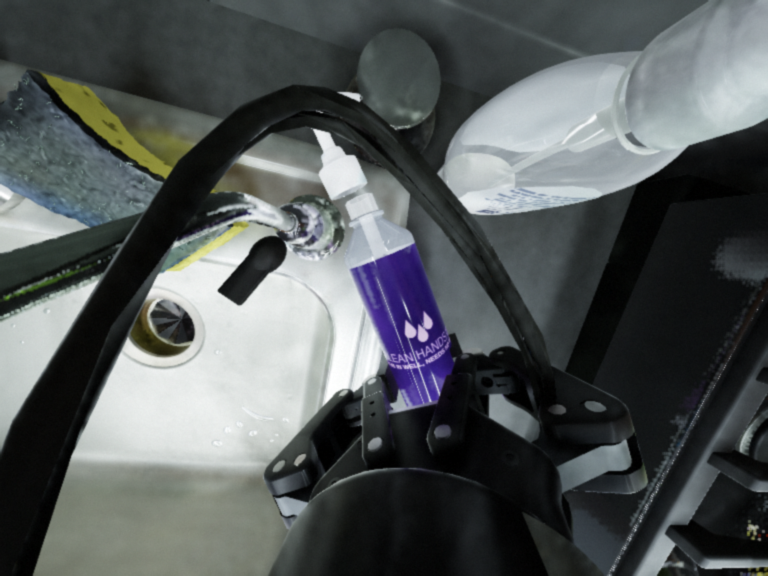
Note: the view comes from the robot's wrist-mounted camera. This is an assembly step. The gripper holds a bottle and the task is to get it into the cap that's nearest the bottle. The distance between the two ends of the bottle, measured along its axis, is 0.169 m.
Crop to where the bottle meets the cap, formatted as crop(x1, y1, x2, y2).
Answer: crop(290, 140, 430, 280)
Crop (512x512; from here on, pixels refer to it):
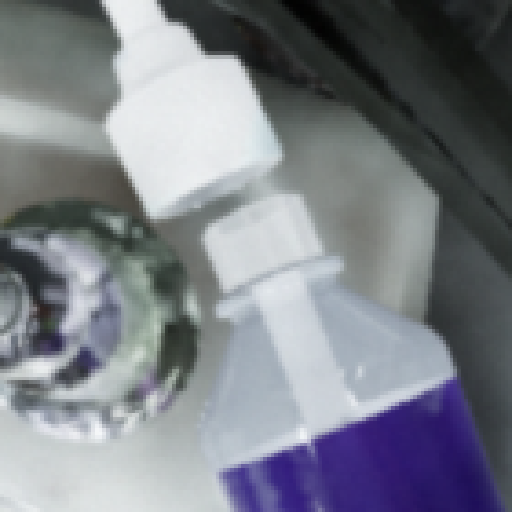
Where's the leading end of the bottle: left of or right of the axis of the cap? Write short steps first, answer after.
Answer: Leading end at (251, 216), cap at (216, 188)
Gap along the axis ≈ 5.8 mm
Pushed straight in, it lands at (235, 183)
Its miss has a component of 19.6 px right
Scale that way ≈ 5.97 px/mm
Offset = 19.6 / 5.97 = 3.3 mm
Final answer: Right
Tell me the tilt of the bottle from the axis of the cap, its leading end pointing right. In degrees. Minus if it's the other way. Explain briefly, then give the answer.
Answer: Leading end at (251, 216)
30 mm back along its center line: (316, 381)
If it were straight, that would be at (324, 376)
The difference has a component of 9.4 px left
At about 5.51 px/mm, that's 9.4 / 5.51 = 1.7 mm
Its rear end leans asin(1.7 / 30) = 3° that way, so its leading end points right
Final answer: 3
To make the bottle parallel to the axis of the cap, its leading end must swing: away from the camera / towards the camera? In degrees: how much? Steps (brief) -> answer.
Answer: If it were straight, the bottle would be seen about 85° from end-on
It's seen about 79° from end-on
Its rear end leans 85 - 79 = 6° towards the camera, so its leading end points away from the camera
Final answer: 6 deg towards
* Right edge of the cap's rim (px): (271, 161)
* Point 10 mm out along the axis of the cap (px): (243, 247)
